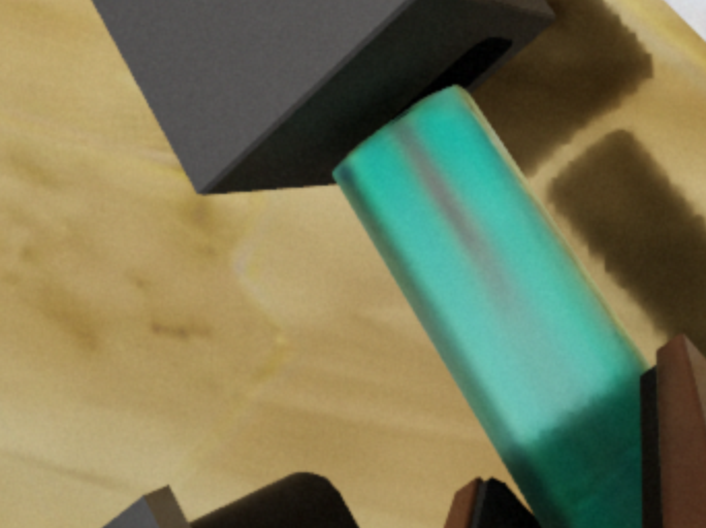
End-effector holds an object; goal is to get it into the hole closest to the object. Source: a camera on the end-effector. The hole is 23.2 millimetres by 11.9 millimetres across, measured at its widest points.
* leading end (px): (396, 125)
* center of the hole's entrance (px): (449, 85)
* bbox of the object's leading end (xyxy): [322, 73, 465, 173]
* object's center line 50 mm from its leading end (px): (588, 430)
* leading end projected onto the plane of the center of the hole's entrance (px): (385, 108)
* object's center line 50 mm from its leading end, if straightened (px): (589, 430)
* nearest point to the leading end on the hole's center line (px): (460, 101)
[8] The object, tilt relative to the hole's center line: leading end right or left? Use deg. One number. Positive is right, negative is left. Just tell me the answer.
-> 0
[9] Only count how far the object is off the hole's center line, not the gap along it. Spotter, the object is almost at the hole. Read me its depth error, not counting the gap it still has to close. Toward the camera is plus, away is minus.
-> +7.1 mm
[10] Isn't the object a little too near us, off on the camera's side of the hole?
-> Yes
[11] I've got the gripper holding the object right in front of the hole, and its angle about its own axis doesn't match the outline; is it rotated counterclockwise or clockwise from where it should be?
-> It's rotated 17° clockwise from where it should be.
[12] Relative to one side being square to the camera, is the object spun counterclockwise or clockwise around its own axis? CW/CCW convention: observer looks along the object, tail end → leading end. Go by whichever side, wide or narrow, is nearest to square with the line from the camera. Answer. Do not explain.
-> counterclockwise
